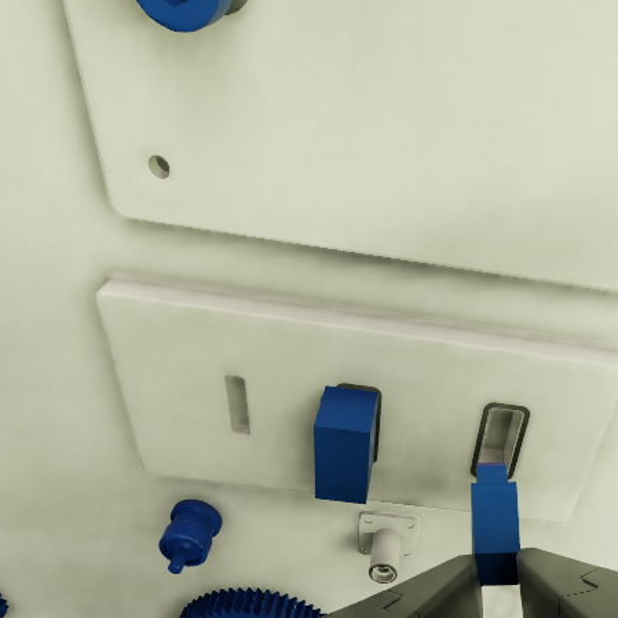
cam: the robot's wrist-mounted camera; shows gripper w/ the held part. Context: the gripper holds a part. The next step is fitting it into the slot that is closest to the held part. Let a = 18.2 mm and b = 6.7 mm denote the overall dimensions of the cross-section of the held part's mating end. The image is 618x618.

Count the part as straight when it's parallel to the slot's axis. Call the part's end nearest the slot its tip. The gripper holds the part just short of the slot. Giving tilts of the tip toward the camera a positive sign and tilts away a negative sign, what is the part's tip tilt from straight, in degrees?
-3.9°
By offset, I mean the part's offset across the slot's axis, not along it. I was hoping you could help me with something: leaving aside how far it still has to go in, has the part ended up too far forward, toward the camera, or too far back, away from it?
back
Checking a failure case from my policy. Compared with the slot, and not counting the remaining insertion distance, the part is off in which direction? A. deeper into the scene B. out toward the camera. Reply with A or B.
A
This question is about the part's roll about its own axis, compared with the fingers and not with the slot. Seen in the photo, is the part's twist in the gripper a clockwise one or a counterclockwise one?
It's a clockwise twist.
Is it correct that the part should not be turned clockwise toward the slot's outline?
No
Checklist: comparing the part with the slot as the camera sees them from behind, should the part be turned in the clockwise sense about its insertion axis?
Yes
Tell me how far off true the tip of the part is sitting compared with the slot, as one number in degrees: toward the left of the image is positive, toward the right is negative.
1.8°
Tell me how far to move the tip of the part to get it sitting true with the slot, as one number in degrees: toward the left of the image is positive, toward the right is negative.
-1.8°
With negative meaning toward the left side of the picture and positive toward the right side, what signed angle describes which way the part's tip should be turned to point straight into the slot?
+1.8°
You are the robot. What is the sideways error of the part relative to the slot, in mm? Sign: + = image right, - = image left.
-2.7 mm
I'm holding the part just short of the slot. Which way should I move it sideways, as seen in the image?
Right.
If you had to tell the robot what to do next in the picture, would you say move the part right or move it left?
I'd say move it right.
